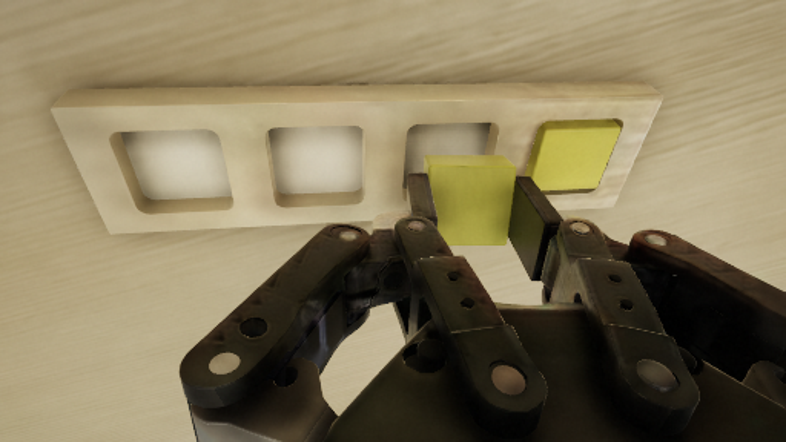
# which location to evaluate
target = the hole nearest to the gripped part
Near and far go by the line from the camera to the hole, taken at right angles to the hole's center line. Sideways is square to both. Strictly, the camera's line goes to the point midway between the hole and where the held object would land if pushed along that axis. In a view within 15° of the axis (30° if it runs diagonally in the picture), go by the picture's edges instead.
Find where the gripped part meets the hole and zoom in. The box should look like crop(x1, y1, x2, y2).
crop(350, 40, 570, 260)
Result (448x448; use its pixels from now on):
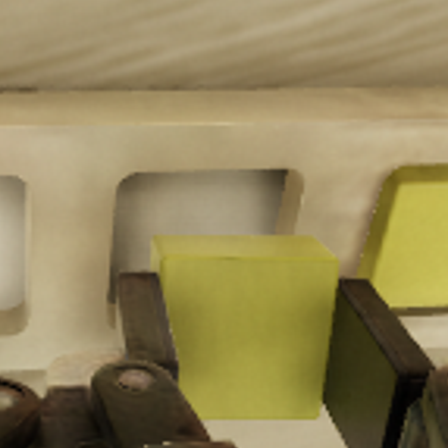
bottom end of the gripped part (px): (227,312)
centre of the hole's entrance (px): (201,254)
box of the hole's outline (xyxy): [104, 167, 308, 332]
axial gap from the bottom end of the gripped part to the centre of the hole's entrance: 8.9 mm
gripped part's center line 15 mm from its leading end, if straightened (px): (248,362)
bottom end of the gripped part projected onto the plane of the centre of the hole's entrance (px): (216,285)
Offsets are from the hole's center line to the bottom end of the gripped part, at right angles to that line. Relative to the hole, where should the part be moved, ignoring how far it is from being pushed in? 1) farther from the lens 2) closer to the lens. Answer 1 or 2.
2
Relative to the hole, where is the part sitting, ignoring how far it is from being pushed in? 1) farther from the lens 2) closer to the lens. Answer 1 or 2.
1
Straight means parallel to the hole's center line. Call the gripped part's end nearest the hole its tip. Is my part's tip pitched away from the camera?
Yes.
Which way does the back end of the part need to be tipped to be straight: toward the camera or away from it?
The back end needs to be tipped away from the camera.
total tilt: 19°
